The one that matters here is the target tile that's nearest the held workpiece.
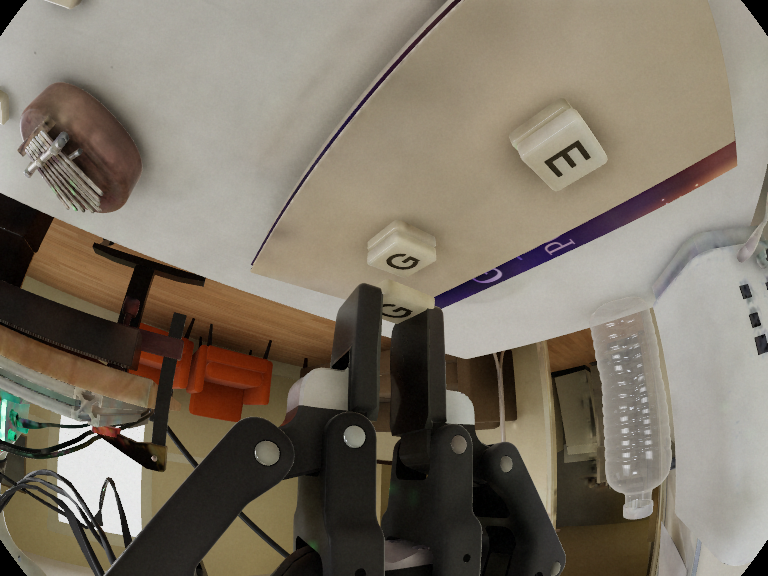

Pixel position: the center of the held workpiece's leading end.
[395, 297]

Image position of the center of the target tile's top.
[401, 262]

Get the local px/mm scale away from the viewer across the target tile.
1.4

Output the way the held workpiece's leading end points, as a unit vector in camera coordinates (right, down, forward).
[0.11, -0.89, 0.43]

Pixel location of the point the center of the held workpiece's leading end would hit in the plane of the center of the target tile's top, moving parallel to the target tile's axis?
[395, 253]

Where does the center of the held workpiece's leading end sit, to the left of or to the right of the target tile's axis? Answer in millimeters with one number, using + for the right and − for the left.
-2

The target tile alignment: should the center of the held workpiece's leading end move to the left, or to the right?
right

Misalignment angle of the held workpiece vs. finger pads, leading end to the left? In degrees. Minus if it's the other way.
0.0

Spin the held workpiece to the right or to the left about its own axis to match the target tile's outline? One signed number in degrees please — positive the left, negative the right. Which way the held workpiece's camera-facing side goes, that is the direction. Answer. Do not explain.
-2.5

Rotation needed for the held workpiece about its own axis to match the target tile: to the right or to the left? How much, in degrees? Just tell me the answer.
right, 2.5°

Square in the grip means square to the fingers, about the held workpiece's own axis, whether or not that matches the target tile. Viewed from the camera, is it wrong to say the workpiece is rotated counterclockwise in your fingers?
Yes

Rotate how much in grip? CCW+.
+6.3°

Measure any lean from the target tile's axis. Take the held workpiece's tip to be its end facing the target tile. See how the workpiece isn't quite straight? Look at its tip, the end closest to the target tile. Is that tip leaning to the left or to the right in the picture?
Right

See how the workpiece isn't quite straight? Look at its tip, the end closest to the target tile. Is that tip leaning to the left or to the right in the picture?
Right

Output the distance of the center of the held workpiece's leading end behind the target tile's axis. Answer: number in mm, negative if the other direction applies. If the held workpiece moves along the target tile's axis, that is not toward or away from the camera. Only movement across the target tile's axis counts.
-7

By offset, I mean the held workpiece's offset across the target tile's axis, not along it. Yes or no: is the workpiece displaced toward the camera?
Yes
